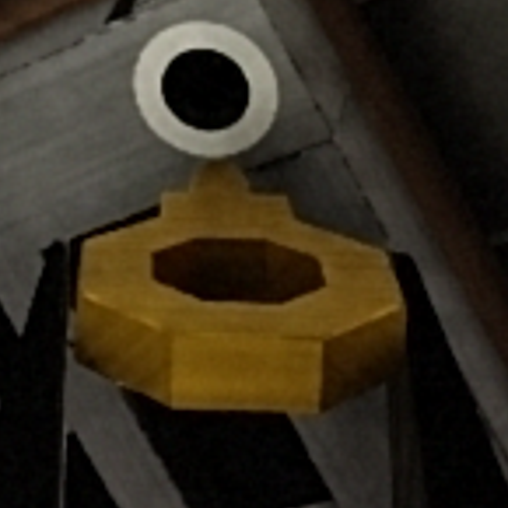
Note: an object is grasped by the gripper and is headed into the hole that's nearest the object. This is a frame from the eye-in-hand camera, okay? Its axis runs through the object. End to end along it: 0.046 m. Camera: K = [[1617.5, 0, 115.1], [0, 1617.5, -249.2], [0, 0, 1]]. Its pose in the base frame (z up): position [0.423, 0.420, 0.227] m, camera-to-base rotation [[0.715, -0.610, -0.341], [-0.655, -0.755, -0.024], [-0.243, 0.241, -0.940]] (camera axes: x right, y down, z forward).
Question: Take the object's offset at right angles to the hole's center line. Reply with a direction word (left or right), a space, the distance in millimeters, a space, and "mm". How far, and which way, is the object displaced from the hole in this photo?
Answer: right 4.5 mm
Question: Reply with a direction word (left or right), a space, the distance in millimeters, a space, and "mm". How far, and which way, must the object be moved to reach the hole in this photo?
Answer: left 4.5 mm
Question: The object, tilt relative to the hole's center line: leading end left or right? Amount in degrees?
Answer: left, 9°
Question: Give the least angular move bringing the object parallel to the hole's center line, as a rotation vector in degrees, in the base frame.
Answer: [-1, -17, 0]
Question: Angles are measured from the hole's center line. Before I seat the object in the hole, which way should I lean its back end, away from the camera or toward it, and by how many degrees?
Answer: Away from the camera, by 15 degrees.
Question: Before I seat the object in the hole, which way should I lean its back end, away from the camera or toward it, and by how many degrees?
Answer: Away from the camera, by 15 degrees.
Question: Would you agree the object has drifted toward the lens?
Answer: No
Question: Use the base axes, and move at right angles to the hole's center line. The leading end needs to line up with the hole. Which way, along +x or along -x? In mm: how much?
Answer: +x, 3.9 mm
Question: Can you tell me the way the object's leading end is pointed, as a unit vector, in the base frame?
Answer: [-0.30, 0.01, -0.96]
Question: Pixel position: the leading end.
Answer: (217,177)
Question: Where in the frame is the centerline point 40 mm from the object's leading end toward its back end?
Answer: (241,343)
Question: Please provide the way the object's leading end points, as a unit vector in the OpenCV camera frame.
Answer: [0.01, -0.06, 1.00]
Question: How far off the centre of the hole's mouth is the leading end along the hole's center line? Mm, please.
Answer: 3.4 mm
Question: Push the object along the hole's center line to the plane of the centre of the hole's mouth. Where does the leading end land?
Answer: (223,162)
